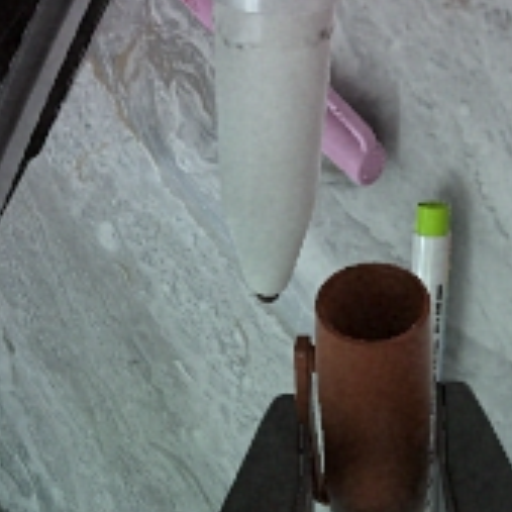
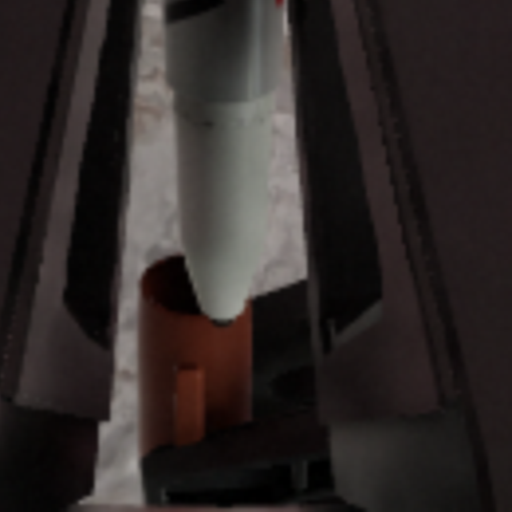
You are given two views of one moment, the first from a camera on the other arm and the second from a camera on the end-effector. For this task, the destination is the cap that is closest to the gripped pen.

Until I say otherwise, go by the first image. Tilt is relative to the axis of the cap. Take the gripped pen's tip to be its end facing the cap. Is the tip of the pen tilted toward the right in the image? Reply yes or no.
no

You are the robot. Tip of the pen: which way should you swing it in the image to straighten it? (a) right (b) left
a

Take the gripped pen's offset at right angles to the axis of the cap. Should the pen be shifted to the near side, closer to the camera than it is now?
No

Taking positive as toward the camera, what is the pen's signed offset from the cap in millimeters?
+1.5 mm

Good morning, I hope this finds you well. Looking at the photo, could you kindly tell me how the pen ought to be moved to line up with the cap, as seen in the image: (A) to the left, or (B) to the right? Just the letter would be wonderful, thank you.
B
